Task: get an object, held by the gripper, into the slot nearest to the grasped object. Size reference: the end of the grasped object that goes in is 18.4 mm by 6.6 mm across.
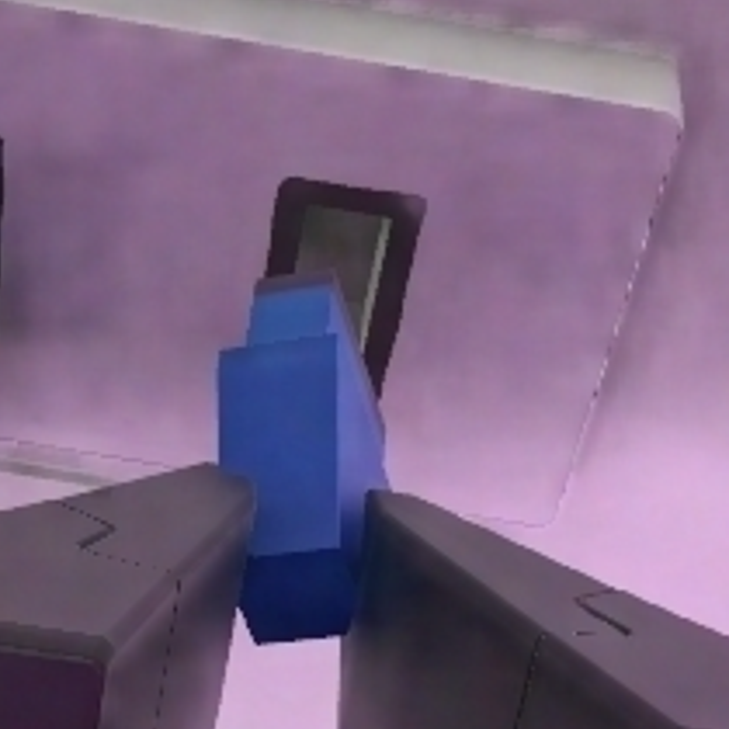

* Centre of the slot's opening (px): (332, 296)
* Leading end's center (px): (322, 355)
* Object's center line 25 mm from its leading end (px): (297, 588)
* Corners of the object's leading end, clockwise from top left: (255, 279), (333, 267), (386, 428), (312, 437)
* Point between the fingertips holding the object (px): (313, 524)
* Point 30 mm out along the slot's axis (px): (301, 552)
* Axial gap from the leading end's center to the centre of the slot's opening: 10 mm
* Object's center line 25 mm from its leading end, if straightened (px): (294, 584)
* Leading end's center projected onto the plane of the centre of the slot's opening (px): (331, 280)
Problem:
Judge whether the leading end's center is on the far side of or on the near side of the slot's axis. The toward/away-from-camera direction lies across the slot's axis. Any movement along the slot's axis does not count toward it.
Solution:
Near side
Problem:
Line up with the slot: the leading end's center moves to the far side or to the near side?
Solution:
Far side
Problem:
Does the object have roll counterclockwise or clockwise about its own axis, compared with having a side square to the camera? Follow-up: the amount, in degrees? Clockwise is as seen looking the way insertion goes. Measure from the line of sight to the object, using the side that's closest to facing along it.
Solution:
Counterclockwise, 19 degrees
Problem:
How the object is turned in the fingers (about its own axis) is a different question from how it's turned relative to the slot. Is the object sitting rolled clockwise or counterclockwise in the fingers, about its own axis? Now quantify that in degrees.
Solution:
Counterclockwise, 24 degrees
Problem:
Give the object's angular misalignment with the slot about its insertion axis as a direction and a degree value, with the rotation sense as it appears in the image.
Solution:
anticlockwise 23 deg
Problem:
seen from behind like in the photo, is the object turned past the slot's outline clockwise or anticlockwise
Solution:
anticlockwise
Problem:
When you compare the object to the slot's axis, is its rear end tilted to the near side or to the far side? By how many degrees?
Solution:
Far side, 1 degree
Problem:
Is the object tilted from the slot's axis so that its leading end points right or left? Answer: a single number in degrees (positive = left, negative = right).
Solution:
1
